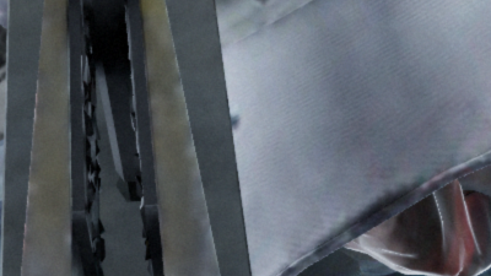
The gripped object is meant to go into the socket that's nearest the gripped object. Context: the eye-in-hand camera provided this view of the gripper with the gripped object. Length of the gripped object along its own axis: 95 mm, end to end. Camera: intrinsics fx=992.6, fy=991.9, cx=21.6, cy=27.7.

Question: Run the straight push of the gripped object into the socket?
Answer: No. Move the gripped object 3.4 mm to the near side. Then push it straight in.

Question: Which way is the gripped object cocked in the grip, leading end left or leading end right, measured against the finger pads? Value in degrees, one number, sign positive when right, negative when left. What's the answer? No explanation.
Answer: 0

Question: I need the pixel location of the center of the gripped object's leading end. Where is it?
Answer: (132, 169)

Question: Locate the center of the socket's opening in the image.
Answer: (136, 183)

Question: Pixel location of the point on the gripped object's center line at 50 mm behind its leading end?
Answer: (112, 47)

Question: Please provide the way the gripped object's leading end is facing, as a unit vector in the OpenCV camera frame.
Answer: [0.17, 0.58, 0.79]

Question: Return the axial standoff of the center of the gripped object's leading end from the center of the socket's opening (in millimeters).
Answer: 0.9 mm

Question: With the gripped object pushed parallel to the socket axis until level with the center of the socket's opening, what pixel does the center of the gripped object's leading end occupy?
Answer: (132, 171)

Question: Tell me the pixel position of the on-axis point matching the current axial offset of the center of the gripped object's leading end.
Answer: (136, 181)

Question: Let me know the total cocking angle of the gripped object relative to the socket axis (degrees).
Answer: 1°
